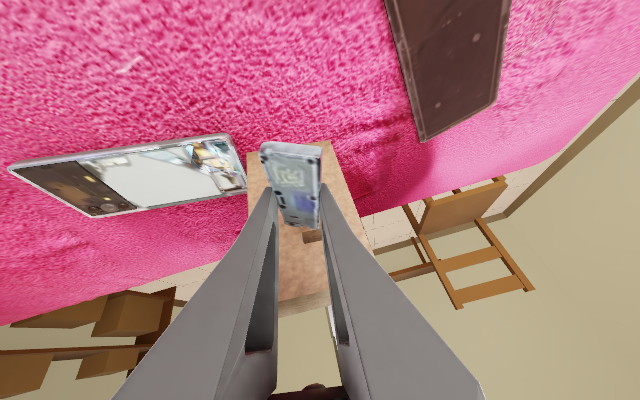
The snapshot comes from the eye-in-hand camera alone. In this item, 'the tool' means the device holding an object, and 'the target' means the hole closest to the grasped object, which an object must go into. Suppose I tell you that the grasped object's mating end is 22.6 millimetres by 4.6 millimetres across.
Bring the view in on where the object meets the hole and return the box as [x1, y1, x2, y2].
[200, 80, 380, 260]
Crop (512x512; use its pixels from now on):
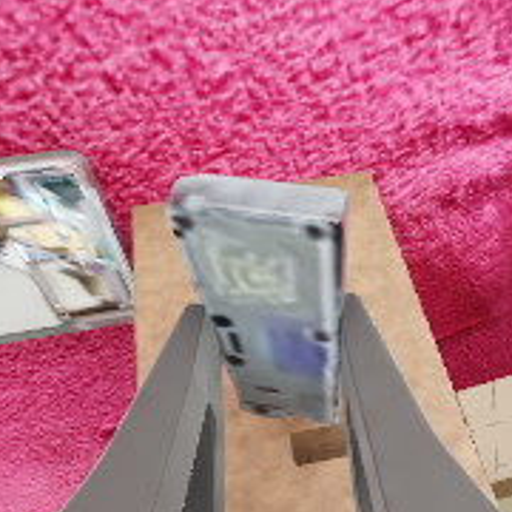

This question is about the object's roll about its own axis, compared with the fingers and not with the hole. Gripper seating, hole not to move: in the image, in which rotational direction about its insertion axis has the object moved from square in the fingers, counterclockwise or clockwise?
Clockwise

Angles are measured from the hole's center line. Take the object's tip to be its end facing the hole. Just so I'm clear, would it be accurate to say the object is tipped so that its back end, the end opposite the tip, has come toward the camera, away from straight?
Yes

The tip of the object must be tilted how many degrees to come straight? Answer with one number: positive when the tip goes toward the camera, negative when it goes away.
+6°

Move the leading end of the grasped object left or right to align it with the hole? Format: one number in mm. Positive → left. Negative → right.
-11.0

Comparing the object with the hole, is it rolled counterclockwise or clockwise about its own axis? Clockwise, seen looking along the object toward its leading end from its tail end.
Clockwise

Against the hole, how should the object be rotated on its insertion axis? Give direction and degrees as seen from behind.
Anticlockwise 22°

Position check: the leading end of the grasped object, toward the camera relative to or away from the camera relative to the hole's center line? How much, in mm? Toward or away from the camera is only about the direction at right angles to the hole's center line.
Toward, 0.8 mm

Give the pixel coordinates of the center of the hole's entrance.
(342, 439)

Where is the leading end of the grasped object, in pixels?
(291, 411)

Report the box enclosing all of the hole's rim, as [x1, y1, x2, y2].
[283, 412, 402, 468]

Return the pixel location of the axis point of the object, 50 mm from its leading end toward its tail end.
(264, 273)

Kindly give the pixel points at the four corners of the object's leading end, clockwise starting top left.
(252, 395), (335, 408), (331, 428), (246, 415)

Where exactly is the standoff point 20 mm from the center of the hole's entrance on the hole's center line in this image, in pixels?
(342, 397)

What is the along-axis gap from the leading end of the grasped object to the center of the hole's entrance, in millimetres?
17.2 mm

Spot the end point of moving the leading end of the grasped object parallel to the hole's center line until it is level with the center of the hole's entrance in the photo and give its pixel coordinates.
(296, 446)
